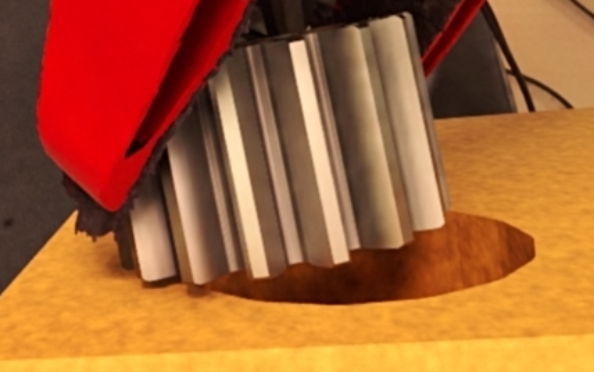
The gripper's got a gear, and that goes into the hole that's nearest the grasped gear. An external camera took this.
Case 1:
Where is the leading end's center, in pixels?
(283, 235)
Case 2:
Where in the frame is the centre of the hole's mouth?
(349, 248)
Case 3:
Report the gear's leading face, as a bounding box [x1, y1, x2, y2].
[124, 195, 450, 286]
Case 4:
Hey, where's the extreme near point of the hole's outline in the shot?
(361, 304)
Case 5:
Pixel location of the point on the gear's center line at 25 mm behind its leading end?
(244, 45)
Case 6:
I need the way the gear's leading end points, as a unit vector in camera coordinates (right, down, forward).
[0.20, 0.98, -0.04]
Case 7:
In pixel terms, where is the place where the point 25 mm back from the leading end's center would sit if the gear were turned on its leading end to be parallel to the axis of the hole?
(263, 43)
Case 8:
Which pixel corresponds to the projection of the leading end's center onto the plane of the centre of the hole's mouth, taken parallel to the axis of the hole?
(285, 253)
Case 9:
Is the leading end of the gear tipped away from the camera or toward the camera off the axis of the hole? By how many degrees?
toward, 2 degrees
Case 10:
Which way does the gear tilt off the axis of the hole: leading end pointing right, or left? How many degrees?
right, 6 degrees
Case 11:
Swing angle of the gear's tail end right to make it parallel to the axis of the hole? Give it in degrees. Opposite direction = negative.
6
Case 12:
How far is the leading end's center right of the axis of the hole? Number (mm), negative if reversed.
-8.1
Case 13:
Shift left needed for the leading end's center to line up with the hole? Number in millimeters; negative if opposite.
-8.1
